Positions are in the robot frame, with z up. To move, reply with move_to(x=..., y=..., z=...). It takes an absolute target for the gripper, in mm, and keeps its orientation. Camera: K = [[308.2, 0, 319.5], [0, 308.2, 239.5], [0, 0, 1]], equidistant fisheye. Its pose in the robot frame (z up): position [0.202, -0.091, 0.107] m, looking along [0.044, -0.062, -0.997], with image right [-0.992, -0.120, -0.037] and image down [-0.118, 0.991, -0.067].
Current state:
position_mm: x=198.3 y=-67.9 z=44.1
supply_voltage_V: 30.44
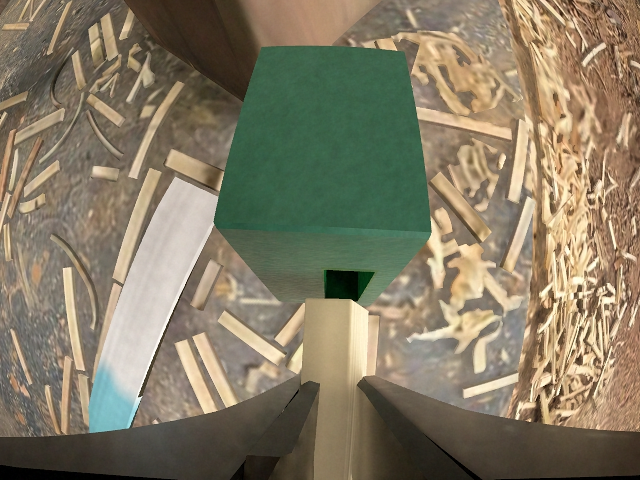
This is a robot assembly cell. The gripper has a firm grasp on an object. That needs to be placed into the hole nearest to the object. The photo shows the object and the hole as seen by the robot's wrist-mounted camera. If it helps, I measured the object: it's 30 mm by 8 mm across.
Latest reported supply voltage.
30.44 V
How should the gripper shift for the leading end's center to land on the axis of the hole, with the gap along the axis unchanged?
move_to(x=198.2, y=-67.9, z=43.9)
